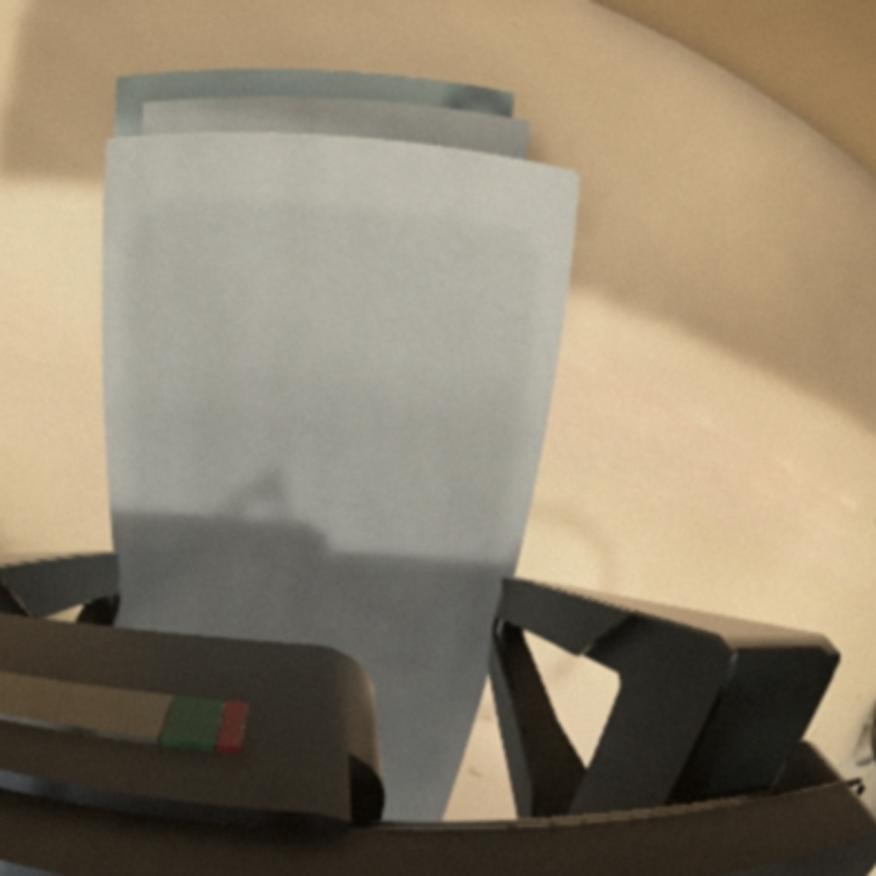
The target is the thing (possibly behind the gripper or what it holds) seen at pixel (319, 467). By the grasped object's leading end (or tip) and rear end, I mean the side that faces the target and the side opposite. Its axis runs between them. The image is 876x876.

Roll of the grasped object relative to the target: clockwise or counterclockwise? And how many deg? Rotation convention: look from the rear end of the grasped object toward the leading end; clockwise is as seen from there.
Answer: Clockwise, 1 deg
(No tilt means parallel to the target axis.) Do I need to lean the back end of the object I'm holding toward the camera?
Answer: No.
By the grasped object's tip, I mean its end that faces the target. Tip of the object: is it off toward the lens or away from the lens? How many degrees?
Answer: Away from the lens, 5°
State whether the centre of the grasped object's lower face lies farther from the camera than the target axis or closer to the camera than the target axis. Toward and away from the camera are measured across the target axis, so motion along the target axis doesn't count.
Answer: Farther
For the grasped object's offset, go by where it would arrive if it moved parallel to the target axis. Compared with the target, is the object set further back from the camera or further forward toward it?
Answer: Further back
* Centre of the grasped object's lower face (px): (310, 592)
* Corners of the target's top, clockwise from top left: (140, 100), (532, 119), (434, 720), (177, 706)
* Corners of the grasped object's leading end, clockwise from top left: (109, 139), (575, 171), (429, 850), (154, 827)
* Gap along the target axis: 32 mm
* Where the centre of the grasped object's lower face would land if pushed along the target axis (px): (315, 518)
